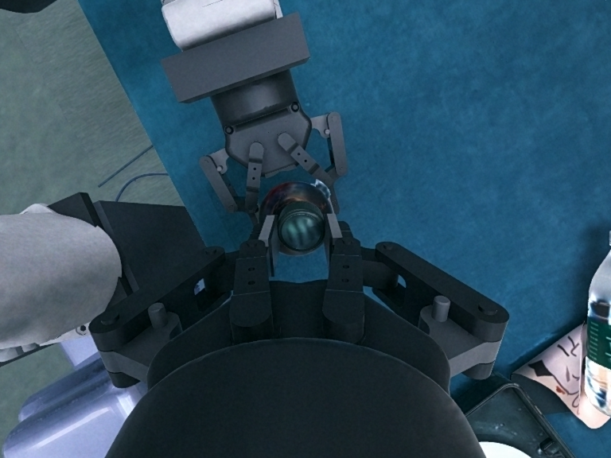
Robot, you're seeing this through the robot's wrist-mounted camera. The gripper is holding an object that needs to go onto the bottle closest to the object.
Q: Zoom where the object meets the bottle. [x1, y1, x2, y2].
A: [260, 170, 360, 270]
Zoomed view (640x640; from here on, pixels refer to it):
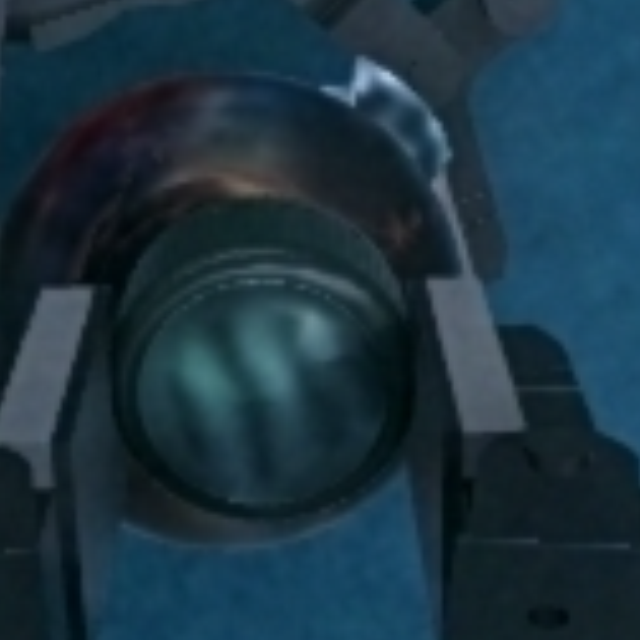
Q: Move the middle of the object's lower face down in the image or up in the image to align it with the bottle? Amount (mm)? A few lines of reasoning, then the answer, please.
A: Leading end at [263, 327], bottle at [207, 320]
Gap along the axis ≈ 14.0 mm
Pushed straight on, it lands at [265, 324]
Its miss has a component of 3.6 px down in the image
Scale that way ≈ 9.24 px/mm
Offset = 3.6 / 9.24 = 0.4 mm
Answer: up, 0.4 mm
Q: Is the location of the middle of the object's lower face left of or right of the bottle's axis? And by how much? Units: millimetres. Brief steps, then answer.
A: Leading end at [263, 327], bottle at [207, 320]
Gap along the axis ≈ 14.0 mm
Pushed straight on, it lands at [265, 324]
Its miss has a component of 58.5 px right
Scale that way ≈ 9.24 px/mm
Offset = 58.5 / 9.24 = 6.3 mm
Answer: right, 6.3 mm
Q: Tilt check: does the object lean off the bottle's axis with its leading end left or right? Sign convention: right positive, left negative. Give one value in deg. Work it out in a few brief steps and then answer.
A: Leading end at [263, 327]
10 mm back along its center line: [263, 369]
If it were straight, that would be at [261, 329]
The difference has a component of 1.4 px right
At about 10.48 px/mm, that's 1.4 / 10.48 = 0.1 mm
Its rear end leans asin(0.1 / 10) = 1° that way, so its leading end points left
Answer: -1
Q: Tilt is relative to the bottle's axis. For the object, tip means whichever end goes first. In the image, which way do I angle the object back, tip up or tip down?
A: Tip down
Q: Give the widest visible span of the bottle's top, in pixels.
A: 234 px
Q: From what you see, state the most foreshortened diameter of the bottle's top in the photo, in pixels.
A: 231 px
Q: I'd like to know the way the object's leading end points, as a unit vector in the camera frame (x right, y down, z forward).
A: [-0.01, -0.43, 0.90]
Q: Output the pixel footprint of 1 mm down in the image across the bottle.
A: 9.2
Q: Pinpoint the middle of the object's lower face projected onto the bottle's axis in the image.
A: [200, 323]
